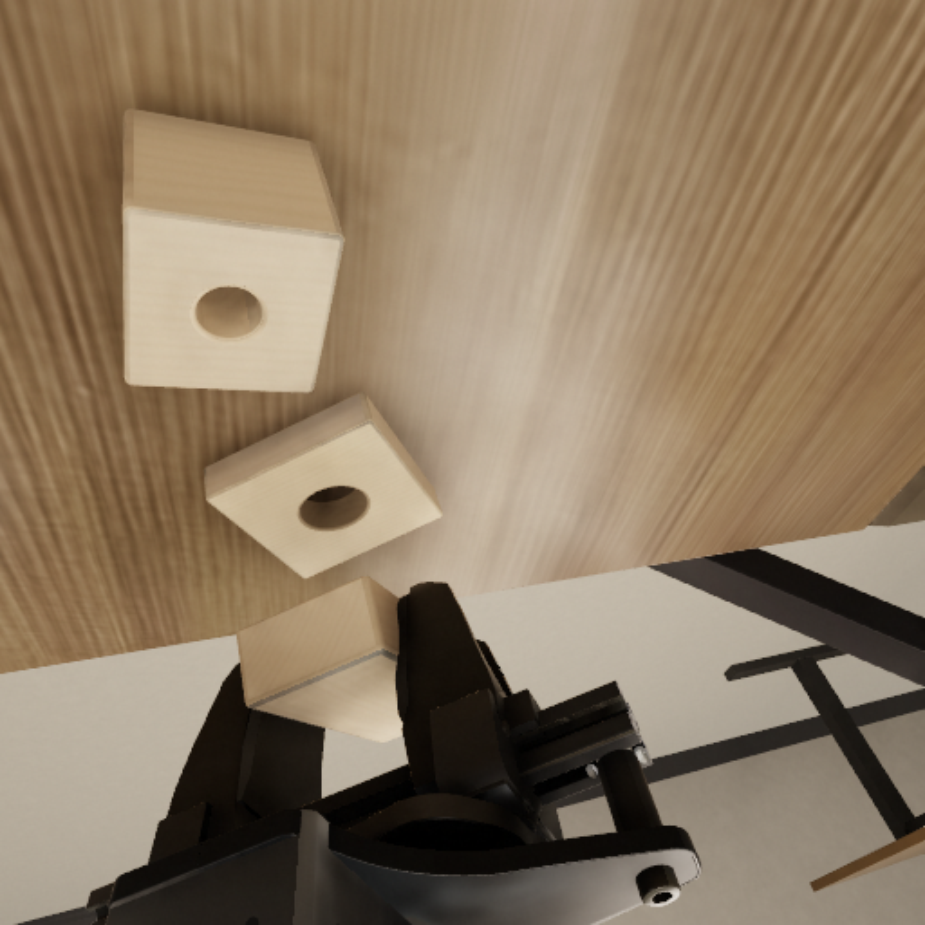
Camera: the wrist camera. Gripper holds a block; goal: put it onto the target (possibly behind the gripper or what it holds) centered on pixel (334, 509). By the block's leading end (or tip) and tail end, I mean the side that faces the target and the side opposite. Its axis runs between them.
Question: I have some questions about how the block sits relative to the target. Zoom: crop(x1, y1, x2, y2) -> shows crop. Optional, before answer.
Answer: crop(130, 330, 540, 740)
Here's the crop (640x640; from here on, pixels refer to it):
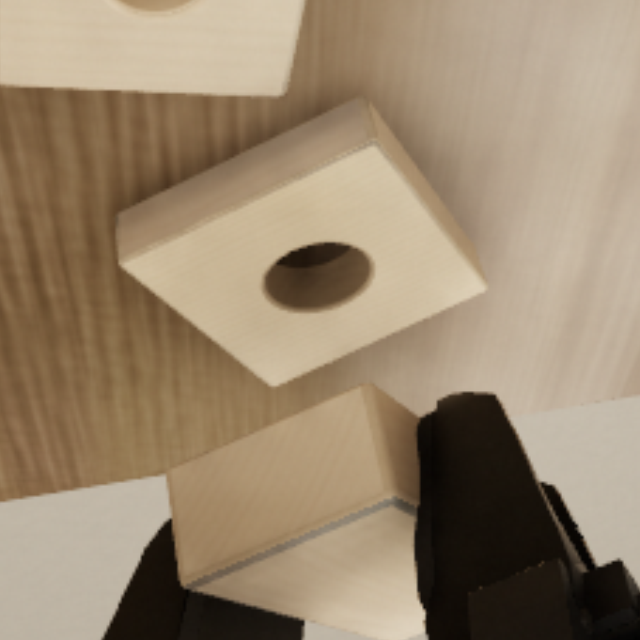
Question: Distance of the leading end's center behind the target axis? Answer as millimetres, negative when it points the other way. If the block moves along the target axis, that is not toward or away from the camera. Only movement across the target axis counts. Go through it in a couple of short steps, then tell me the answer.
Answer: Leading end at x=368, y=478, target at x=319, y=278
Gap along the axis ≈ 34.0 mm
Pushed straight on, it lands at x=328, y=295
Its miss has a component of 18.8 px away from the viewer
Scale that way ≈ 3.7 px/mm
Offset = 18.8 / 3.7 = 5.1 mm
So: 5.1
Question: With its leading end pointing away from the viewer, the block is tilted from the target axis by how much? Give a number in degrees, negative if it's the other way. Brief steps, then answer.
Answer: Leading end at x=368, y=478
10 mm back along its center line: x=384, y=543
If it were straight, that would be at x=382, y=542
The difference has a component of 2.8 px away from the viewer
At about 3.02 px/mm, that's 2.8 / 3.02 = 0.9 mm
Its tail end leans asin(0.9 / 10) = 5° that way, so its leading end points toward the viewer
So: -5
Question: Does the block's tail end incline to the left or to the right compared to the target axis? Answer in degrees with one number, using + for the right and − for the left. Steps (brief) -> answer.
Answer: Leading end at x=368, y=478
10 mm back along its center line: x=384, y=543
If it were straight, that would be at x=382, y=542
The difference has a component of 1.9 px to the right
At about 7.23 px/mm, that's 1.9 / 7.23 = 0.3 mm
Its tail end leans asin(0.3 / 10) = 2° that way, so its leading end points to the left
So: 2
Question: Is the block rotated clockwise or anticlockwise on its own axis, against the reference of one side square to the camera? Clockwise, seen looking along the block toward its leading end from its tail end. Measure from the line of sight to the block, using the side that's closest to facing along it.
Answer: Anticlockwise
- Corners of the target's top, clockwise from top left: x=112, y=264, x=377, y=136, x=492, y=290, x=272, y=391
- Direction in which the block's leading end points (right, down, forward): [-0.30, -0.79, 0.54]
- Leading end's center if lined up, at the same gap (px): x=359, y=463
